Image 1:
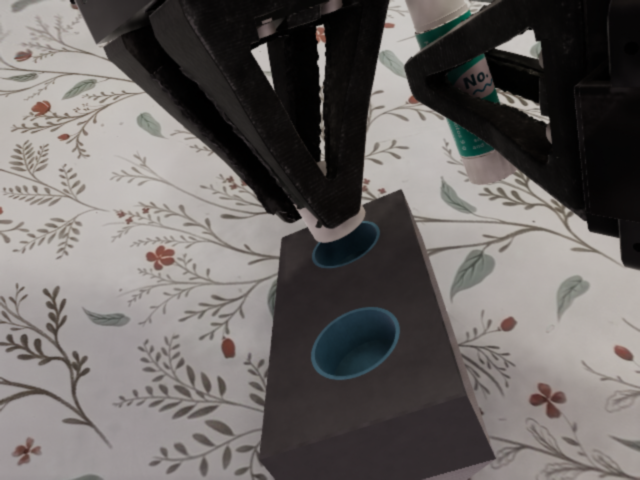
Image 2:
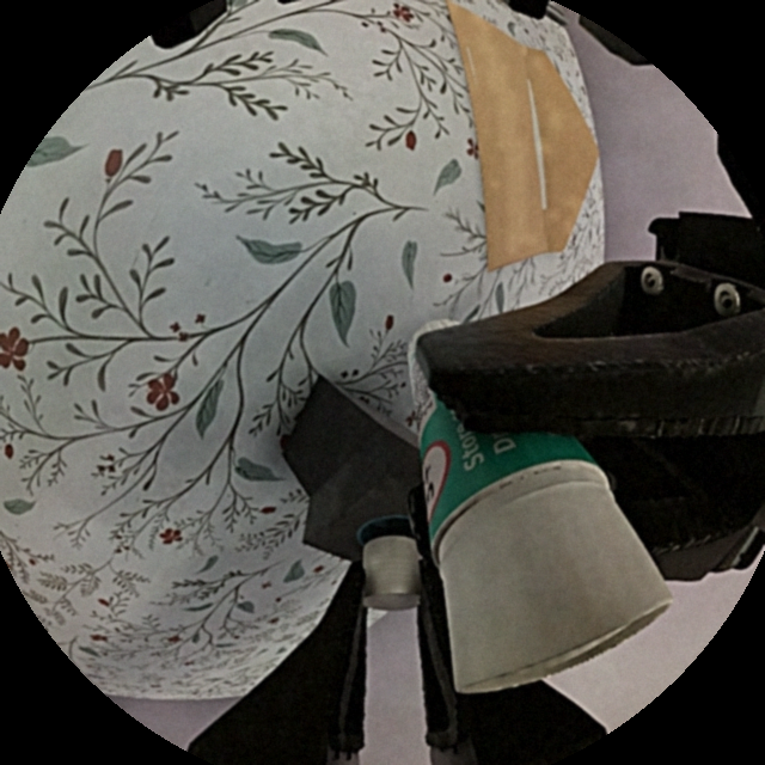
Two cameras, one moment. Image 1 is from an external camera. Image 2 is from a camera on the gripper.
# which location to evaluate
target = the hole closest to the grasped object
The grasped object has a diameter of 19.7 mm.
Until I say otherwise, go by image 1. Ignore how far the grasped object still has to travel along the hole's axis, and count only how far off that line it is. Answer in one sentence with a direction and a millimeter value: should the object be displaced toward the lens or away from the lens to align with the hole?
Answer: It should be displaced 1.2 mm toward the lens.

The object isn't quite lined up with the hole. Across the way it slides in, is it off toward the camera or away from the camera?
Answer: away

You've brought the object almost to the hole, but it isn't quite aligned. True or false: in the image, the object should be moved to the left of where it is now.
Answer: True

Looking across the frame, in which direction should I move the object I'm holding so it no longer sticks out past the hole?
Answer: To the left.

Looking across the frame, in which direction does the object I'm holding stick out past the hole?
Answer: To the right.

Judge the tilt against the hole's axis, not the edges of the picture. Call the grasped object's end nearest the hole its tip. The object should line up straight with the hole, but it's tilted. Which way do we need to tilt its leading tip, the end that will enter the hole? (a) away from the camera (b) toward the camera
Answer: a

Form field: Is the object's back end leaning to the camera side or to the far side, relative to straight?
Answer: The back end leans 2° to the far side.

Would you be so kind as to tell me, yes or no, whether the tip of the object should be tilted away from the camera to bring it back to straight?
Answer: Yes

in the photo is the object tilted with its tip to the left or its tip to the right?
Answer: right

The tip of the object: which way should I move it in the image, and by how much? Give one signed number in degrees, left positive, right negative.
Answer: 3°

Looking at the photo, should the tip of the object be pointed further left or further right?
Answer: It should be pointed further left.
